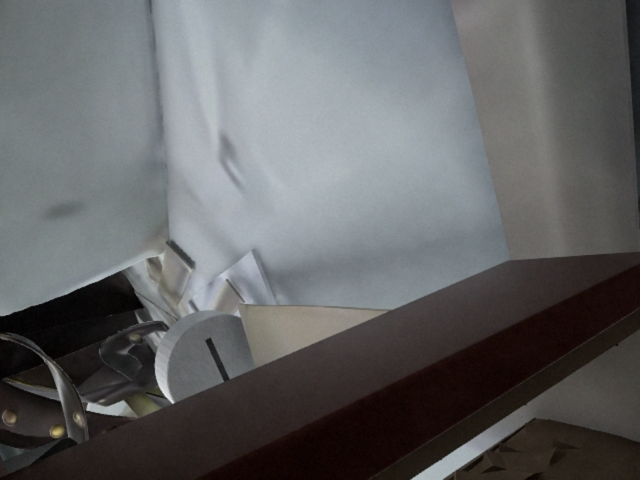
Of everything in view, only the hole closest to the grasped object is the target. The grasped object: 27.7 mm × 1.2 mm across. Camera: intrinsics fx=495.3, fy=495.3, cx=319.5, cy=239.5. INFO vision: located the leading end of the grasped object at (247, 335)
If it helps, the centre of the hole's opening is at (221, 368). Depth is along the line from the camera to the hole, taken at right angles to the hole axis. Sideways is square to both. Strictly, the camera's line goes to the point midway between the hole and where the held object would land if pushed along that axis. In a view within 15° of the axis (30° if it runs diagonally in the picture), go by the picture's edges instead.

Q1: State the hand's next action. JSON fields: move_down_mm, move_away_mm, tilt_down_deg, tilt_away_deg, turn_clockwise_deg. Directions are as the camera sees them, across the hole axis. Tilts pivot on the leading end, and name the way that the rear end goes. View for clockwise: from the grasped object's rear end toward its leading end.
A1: {"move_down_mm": 16.7, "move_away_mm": 0.3, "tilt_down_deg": 1, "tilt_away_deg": 9, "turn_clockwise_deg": -9}
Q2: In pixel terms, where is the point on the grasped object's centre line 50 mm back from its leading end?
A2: (287, 343)
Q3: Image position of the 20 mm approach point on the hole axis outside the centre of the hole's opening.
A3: (239, 378)
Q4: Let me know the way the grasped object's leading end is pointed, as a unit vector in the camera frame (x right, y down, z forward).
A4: [-0.40, 0.12, 0.91]
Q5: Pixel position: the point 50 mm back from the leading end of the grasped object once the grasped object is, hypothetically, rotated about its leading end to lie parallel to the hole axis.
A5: (306, 355)
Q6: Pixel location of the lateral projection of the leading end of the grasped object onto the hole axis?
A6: (230, 373)
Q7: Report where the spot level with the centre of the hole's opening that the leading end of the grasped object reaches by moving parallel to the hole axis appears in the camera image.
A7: (237, 331)
